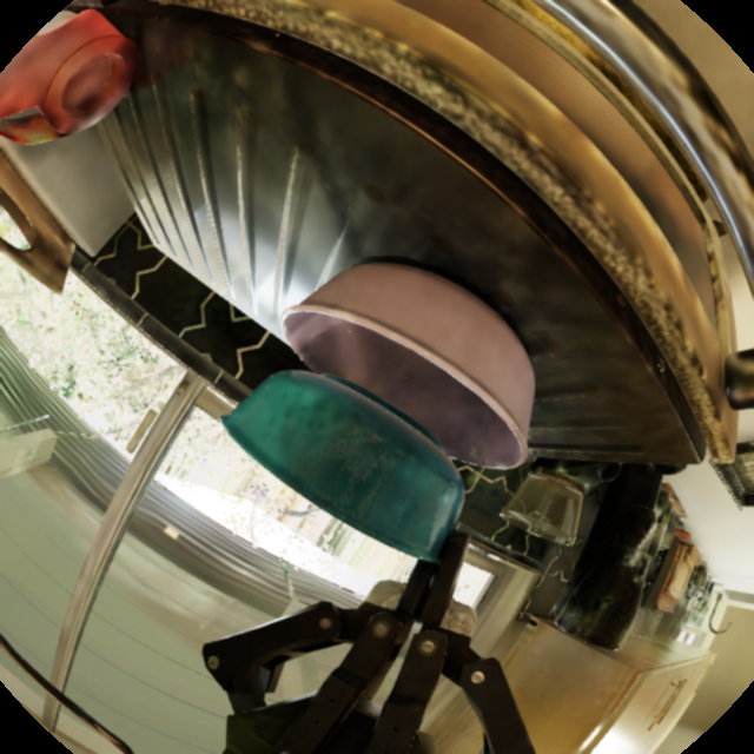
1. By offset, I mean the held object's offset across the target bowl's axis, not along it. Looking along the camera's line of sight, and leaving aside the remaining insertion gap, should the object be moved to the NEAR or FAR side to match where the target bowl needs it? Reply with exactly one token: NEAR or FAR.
NEAR
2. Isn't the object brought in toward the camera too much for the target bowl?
No
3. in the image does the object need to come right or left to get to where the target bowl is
right
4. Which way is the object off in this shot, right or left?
It's off to the left.
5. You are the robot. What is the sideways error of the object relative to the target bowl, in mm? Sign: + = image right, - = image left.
-2 mm
